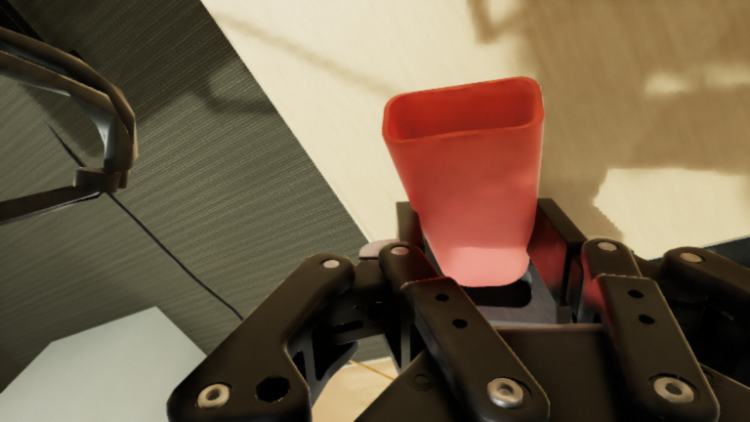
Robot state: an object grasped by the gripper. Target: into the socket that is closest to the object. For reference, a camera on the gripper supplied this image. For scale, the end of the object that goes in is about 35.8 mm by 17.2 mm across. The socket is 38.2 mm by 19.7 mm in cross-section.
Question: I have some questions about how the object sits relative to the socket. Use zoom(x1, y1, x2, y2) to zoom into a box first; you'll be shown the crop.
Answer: zoom(310, 60, 630, 380)
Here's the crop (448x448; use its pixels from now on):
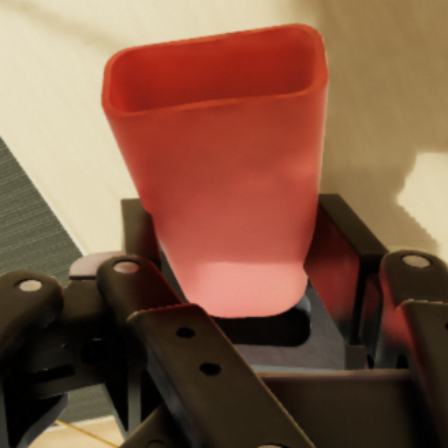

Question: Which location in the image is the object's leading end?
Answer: x=246, y=297

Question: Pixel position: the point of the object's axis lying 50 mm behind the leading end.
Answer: x=233, y=217

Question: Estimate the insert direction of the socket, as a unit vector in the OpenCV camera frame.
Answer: [0.27, 0.53, 0.81]

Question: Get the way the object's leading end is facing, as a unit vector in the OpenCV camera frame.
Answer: [0.26, 0.52, 0.81]

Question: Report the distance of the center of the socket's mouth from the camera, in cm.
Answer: 21.8 cm

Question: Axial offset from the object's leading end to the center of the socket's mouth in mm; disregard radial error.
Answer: 2.3 mm

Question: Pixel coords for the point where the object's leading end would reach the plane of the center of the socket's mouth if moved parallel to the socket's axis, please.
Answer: x=246, y=300

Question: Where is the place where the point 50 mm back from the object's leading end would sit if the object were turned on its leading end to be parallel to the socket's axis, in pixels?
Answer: x=231, y=215

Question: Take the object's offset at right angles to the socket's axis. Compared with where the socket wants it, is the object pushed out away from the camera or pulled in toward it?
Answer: Pushed out

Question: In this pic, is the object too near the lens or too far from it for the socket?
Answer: Too far

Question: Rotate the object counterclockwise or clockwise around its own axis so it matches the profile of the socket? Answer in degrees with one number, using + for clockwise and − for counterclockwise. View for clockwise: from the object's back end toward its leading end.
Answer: 5

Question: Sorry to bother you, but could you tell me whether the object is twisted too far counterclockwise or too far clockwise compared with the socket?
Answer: Counterclockwise

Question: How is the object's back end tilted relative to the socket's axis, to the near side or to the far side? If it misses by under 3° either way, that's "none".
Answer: none
